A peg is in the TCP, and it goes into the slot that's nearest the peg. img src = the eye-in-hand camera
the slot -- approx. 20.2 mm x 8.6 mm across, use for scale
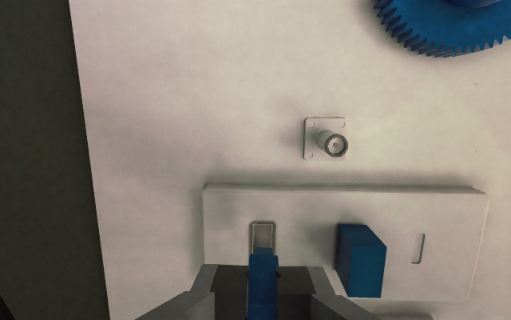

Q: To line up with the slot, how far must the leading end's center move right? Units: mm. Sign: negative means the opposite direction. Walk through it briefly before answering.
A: Leading end at (263, 270), slot at (262, 245)
Gap along the axis ≈ 16.7 mm
Pushed straight in, it lands at (262, 245)
Its miss has a component of 0.3 px right
Scale that way ≈ 2.36 px/mm
Offset = 0.3 / 2.36 = 0.1 mm
=> -0.1
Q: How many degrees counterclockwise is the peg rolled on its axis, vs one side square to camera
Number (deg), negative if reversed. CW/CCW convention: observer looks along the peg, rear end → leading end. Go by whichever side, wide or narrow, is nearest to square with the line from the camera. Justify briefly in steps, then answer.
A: Across its leading end, its midline runs from (254, 270) to (272, 270)
Square to the camera, that would run from (254, 270) to (272, 270)
So it's rolled about 0°
=> 0
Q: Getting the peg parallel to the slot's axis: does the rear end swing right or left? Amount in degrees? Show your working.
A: Leading end at (263, 270)
20 mm back along its center line: (263, 306)
If it were straight, that would be at (264, 313)
The difference has a component of 0.8 px left
At about 3.45 px/mm, that's 0.8 / 3.45 = 0.2 mm
Its rear end leans asin(0.2 / 20) = 1° that way, so its leading end points right
=> Right, 1°
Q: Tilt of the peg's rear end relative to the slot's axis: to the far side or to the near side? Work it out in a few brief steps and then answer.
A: If it were straight, the peg would be seen about 35° from end-on
It's seen about 28° from end-on
Its rear end leans 35 - 28 = 7° to the near side, so its leading end points to the far side
=> Near side
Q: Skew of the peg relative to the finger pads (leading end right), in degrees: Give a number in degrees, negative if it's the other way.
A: 0
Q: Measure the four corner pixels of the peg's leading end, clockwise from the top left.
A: (254, 246), (272, 247), (271, 294), (254, 293)
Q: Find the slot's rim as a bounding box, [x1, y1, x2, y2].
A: [252, 223, 273, 267]
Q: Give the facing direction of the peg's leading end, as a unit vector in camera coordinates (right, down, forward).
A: [0.03, -0.10, 0.99]
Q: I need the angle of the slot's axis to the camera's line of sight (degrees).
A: 31°
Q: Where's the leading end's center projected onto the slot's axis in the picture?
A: (263, 270)
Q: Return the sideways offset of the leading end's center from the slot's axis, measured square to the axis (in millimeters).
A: 0.1 mm
